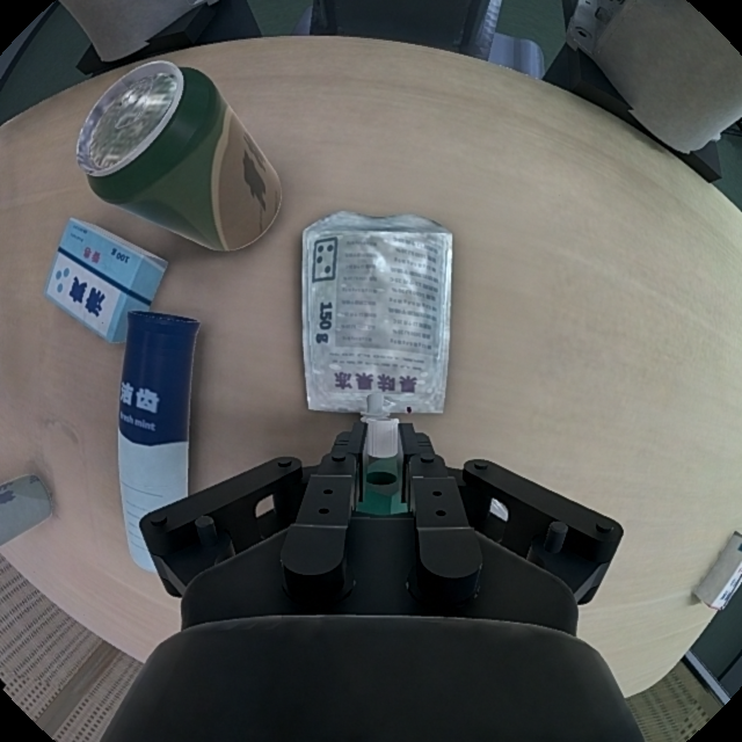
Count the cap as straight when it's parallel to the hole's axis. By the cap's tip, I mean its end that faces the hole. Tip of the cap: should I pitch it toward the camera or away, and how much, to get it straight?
Away, 9.6°
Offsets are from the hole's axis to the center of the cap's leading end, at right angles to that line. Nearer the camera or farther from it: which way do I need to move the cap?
Farther from it.
